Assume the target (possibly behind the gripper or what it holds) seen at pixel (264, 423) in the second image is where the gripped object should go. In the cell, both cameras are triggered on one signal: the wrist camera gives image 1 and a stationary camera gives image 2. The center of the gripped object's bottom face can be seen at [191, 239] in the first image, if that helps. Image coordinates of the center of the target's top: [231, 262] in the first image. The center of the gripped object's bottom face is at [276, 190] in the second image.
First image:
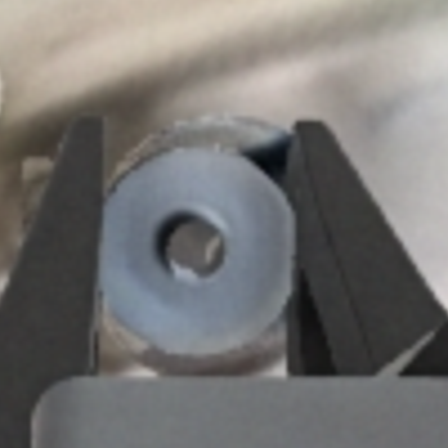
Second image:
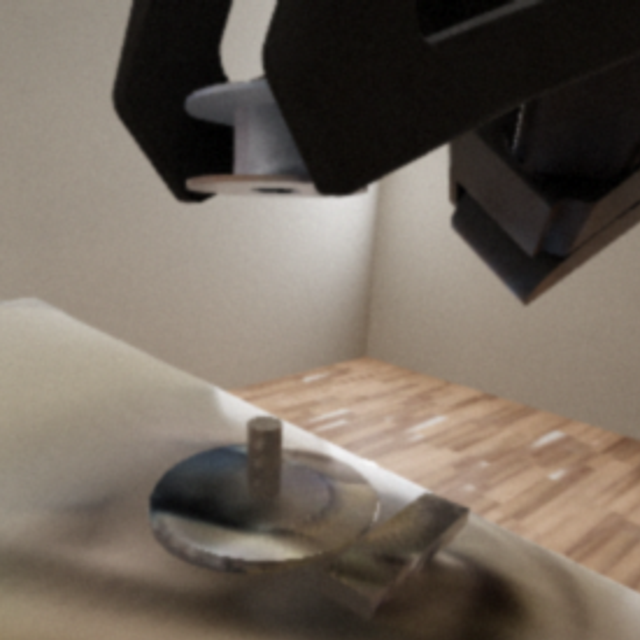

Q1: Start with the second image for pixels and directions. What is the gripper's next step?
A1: Tilt the gripped object's rear end 4° nearer to the camera, pivoting on its leading end. Shift the gripped object 1 mm to the left and 8 mm further from the camera. Then push it straight on.
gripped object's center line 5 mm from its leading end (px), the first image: [195, 246]
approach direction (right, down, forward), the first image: [-0.03, 0.11, 0.99]
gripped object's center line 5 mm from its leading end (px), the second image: [278, 143]
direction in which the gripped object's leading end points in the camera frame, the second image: [-0.02, 0.94, 0.33]
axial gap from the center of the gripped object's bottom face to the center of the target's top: 33 mm
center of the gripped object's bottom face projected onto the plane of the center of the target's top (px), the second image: [271, 445]
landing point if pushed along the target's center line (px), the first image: [184, 220]

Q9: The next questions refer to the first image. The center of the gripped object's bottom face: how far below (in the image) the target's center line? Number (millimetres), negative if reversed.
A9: -5

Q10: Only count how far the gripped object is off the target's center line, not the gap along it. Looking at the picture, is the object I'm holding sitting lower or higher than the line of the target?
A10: higher

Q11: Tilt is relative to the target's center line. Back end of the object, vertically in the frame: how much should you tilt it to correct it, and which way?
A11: 4°, up
